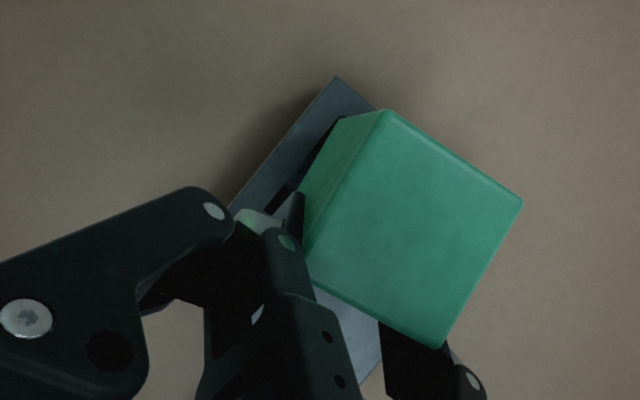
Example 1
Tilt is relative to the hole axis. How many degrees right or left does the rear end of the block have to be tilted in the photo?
5.3° left.
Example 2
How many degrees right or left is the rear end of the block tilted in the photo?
5.3° right.
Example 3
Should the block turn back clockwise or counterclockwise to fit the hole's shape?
clockwise
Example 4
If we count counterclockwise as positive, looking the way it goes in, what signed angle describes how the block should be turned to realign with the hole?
-8.0°
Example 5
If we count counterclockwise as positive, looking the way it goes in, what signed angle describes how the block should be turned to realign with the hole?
-8.0°
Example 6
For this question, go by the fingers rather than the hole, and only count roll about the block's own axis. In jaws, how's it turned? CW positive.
-7.4°
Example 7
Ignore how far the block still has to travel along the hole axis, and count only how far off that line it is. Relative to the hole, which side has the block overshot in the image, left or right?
Right
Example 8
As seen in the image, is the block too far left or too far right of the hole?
Too far right
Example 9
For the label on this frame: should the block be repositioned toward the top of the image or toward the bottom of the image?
Top
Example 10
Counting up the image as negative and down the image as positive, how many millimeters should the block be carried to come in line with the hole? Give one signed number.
-0.9 mm
